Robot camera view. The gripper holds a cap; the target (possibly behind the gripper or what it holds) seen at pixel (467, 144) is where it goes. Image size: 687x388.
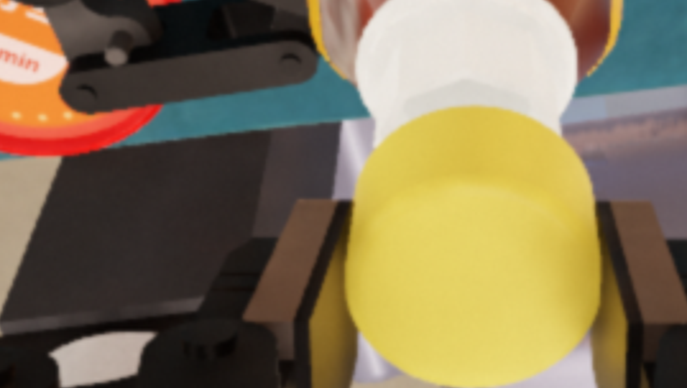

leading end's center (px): [473, 210]
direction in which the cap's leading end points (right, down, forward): [-0.01, -0.44, 0.90]
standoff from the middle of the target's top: 13 mm
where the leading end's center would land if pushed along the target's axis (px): [472, 144]
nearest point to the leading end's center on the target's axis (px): [468, 210]
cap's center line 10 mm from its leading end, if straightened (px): [474, 265]

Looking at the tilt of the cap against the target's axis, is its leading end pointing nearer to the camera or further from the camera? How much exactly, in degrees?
9° further

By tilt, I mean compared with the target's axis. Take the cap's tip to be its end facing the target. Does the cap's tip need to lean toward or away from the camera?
It needs to lean toward the camera.

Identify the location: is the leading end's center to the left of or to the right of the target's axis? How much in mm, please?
1 mm right

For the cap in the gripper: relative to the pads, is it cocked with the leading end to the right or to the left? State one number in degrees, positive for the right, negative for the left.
-1
